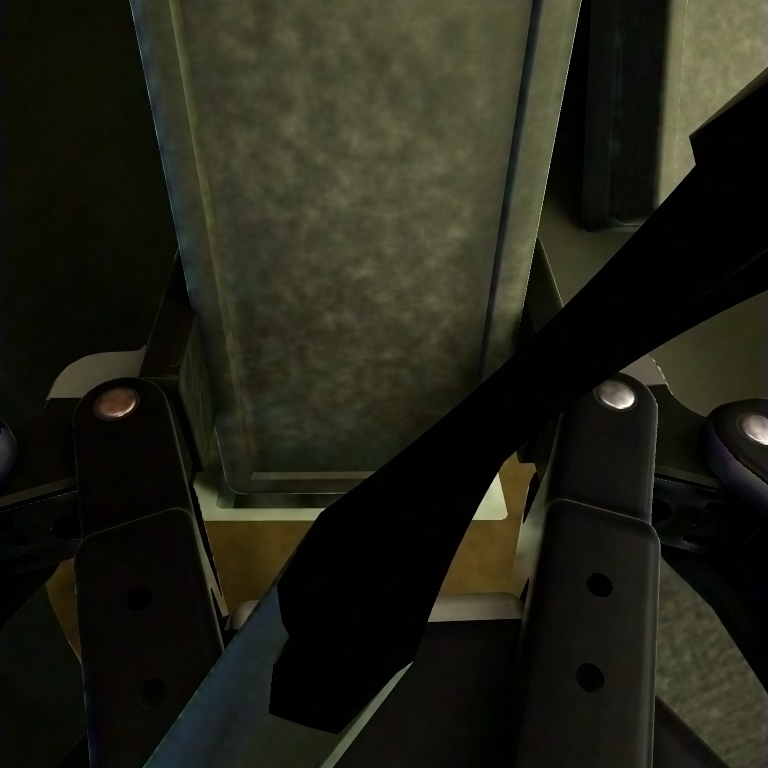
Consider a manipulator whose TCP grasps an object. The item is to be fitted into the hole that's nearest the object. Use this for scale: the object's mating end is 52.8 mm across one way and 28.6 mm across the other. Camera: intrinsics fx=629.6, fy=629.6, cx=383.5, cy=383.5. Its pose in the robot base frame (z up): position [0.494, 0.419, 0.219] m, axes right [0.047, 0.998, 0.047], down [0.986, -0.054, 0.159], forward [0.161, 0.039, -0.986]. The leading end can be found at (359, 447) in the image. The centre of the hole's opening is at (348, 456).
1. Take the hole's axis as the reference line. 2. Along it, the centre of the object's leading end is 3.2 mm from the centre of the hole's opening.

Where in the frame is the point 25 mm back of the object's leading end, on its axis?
(358, 354)
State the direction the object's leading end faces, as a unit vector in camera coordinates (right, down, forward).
[-0.02, 0.78, 0.63]
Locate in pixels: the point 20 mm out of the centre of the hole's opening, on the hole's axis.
(348, 386)
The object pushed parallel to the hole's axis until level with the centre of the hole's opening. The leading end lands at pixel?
(359, 457)
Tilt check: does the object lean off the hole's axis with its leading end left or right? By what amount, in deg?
1 deg right
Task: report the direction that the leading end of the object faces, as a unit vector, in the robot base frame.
[0.87, -0.04, -0.50]
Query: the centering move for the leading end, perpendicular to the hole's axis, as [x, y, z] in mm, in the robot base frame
[-0.4, -2.3, -0.4]
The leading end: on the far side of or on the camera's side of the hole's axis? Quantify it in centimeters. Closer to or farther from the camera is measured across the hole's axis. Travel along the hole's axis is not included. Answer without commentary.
0.05 cm to the camera's side
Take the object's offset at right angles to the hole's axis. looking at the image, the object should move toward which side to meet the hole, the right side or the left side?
the left side
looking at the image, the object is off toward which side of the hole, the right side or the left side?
the right side
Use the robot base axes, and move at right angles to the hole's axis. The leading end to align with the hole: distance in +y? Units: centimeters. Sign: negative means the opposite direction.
-0.23
